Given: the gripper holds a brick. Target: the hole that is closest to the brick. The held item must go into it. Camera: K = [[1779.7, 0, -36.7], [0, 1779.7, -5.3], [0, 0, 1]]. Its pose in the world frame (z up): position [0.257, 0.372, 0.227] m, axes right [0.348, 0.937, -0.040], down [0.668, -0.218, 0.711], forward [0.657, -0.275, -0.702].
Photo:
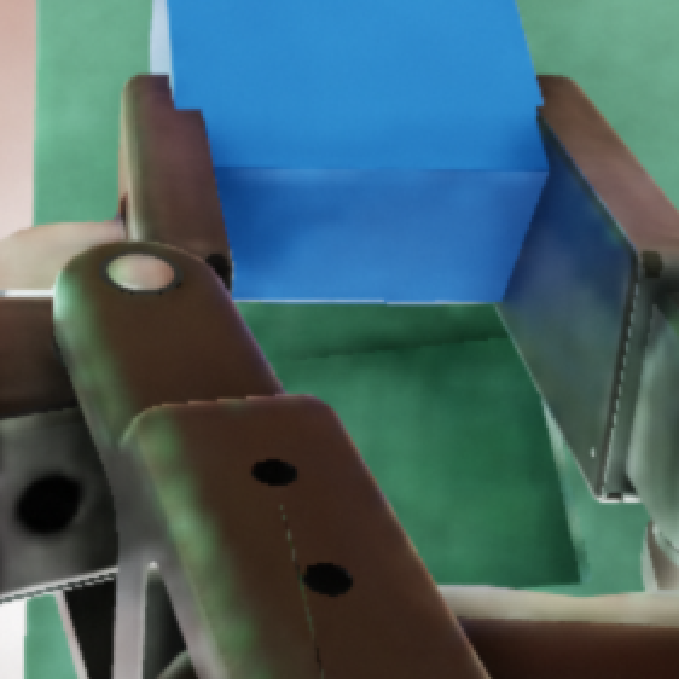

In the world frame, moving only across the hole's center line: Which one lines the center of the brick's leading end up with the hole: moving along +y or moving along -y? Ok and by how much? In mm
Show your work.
Move right ≈ 0.9 mm, along [0.10, 0.99, -0.05]
Move to the far side ≈ -13.3 mm, along [-0.01, -0.05, -1.00]
y: 0.9 × 0.99 + -13.3 × -0.05 = 1.6 mm
Answer: +y, 1.6 mm
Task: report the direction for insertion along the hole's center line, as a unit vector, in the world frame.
[1.00, -0.10, 0.00]
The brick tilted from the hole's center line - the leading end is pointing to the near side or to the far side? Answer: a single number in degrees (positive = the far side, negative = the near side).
0
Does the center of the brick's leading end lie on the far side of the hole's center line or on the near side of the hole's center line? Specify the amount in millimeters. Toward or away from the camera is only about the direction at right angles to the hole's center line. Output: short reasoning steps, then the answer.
Leading end at (314,196), hole at (370,428)
Gap along the axis ≈ 22.6 mm
Pushed straight in, it lands at (340,322)
Its miss has a component of 109.3 px to the far side
Scale that way ≈ 8.22 px/mm
Offset = 109.3 / 8.22 = 13.3 mm
Answer: far side, 13.3 mm
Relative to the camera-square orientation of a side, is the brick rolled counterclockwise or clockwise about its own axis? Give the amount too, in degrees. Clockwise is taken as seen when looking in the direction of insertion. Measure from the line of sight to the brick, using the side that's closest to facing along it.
counterclockwise, 15°
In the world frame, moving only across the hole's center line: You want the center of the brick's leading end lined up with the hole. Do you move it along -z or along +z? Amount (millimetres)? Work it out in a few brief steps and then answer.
Move right ≈ 0.9 mm, along [0.10, 0.99, -0.05]
Move to the far side ≈ -13.3 mm, along [-0.01, -0.05, -1.00]
z: 0.9 × -0.05 + -13.3 × -1.0 = 13.3 mm
Answer: +z, 13.3 mm
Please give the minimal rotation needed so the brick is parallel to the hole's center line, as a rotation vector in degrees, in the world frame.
[0, 0, 14]
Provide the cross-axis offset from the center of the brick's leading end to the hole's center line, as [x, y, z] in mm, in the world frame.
[0.2, 1.7, 13.2]
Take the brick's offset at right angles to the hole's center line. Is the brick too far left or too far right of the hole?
left
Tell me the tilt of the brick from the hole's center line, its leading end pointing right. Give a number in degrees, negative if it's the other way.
-14
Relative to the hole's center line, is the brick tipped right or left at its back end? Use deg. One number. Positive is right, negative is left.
14
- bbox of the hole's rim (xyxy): [185, 261, 592, 613]
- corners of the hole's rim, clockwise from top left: (185,300), (523,261), (592,582), (201,613)
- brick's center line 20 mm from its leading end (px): (341,59)
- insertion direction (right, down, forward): [0.26, 0.69, 0.68]
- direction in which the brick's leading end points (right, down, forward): [0.02, 0.71, 0.71]
